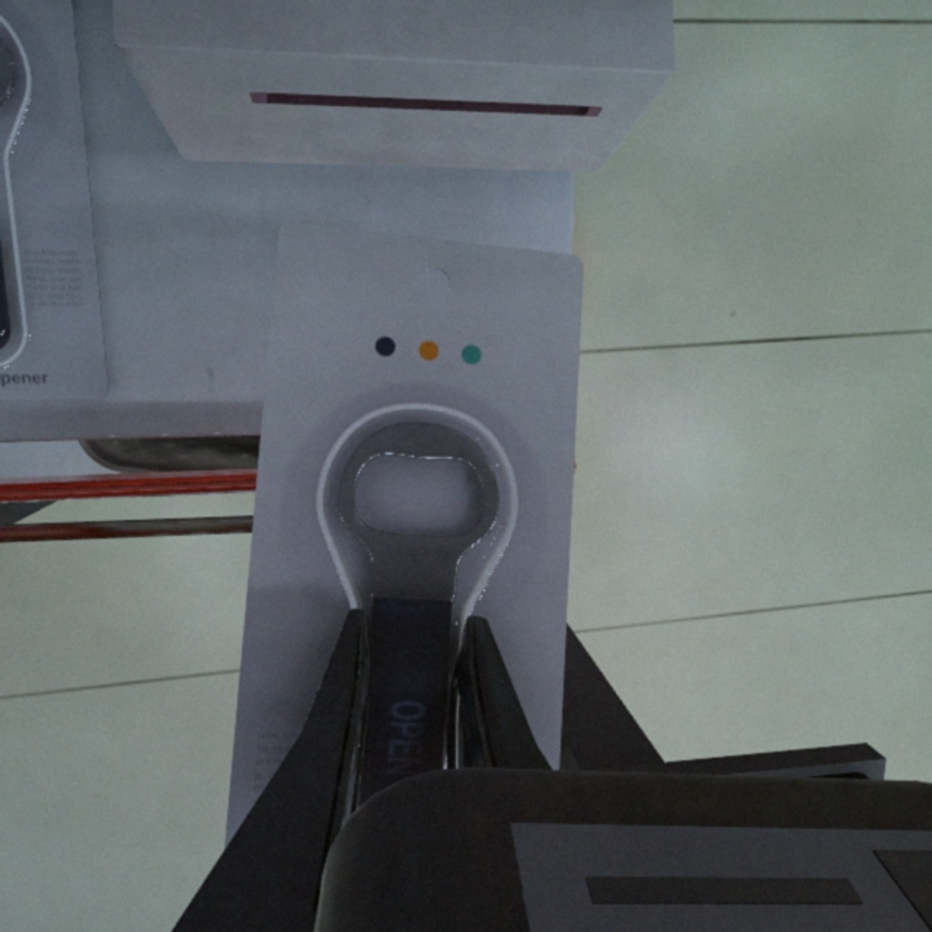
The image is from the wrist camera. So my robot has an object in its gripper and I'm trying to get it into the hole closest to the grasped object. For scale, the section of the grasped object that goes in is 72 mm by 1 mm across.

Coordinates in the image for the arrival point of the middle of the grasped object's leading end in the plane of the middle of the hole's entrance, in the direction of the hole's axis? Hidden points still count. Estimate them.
[431, 110]

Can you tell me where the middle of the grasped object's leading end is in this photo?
[436, 239]

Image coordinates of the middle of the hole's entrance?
[431, 104]

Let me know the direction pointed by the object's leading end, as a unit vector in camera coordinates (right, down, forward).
[0.06, -0.99, 0.09]

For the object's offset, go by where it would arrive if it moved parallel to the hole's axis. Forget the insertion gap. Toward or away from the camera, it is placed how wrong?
Too far away from the camera

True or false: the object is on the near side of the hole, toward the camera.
False

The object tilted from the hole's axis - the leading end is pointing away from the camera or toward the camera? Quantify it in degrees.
4° away

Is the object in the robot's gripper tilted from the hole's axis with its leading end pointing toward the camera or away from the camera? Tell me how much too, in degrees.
4° away

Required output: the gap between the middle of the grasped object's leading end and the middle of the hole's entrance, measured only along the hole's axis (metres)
0.0306

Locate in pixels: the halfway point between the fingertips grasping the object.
[411, 634]

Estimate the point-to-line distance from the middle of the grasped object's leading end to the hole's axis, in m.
0.0025
